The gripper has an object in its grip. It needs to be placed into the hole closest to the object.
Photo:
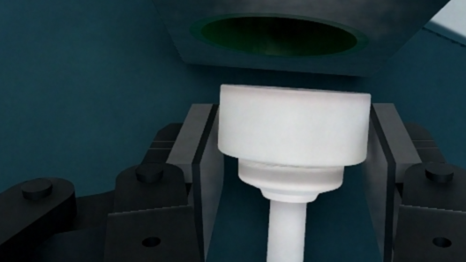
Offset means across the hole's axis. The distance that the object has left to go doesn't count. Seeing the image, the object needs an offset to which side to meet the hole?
The left
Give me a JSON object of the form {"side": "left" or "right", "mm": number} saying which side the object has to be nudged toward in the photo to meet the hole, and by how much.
{"side": "left", "mm": 4.7}
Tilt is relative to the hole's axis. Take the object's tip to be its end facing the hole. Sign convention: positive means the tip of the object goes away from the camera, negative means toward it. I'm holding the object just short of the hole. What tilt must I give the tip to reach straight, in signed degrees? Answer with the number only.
10.5
